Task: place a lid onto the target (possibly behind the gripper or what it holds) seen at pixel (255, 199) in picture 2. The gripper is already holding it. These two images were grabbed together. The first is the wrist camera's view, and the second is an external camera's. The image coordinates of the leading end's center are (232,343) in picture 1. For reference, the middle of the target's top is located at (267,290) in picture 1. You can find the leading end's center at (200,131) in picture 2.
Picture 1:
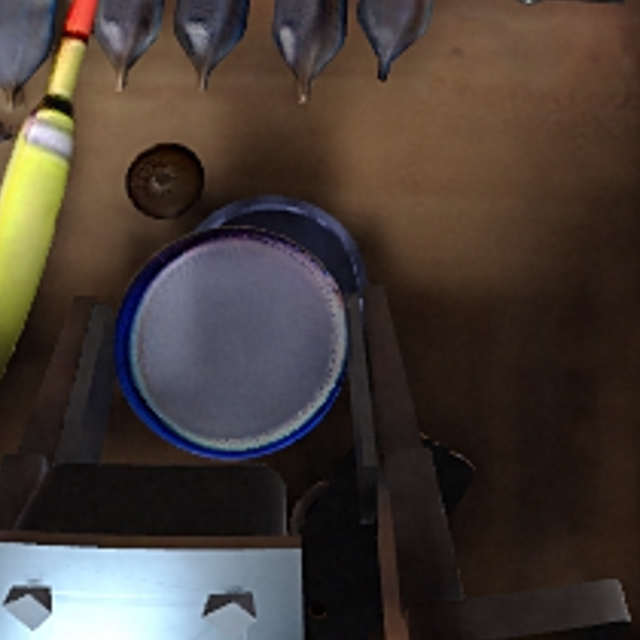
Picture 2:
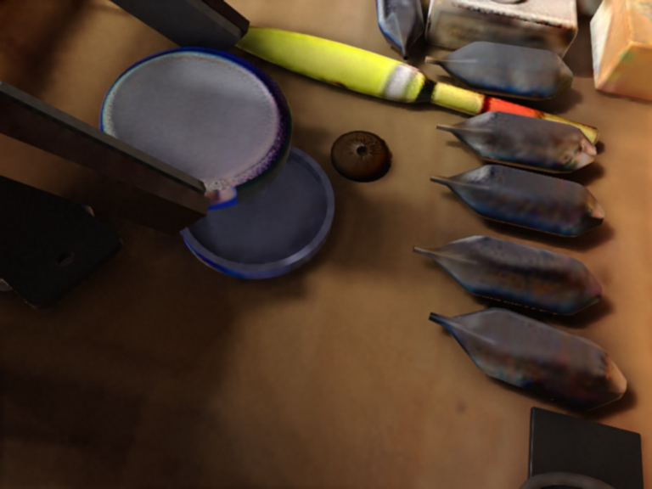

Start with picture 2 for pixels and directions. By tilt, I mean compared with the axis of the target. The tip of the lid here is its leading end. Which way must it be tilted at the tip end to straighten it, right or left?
right

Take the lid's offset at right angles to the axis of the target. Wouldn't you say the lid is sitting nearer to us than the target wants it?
No

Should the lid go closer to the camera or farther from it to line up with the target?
Closer

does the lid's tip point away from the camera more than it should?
yes

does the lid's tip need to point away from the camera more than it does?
no

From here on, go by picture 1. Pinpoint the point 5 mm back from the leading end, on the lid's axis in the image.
(229,338)

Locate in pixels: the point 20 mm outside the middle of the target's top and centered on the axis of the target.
(258,271)

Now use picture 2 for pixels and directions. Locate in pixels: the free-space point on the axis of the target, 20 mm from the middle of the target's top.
(253,155)

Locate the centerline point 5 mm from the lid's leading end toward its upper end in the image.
(199,118)

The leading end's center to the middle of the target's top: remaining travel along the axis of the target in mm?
19.6 mm

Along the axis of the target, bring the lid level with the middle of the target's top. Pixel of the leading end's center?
(208,177)

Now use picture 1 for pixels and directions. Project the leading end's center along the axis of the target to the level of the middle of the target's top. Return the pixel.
(243,355)

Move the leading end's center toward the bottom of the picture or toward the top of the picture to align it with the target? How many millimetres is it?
14.4 mm up

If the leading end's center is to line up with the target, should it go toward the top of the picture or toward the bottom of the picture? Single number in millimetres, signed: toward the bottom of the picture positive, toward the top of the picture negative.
-14.4
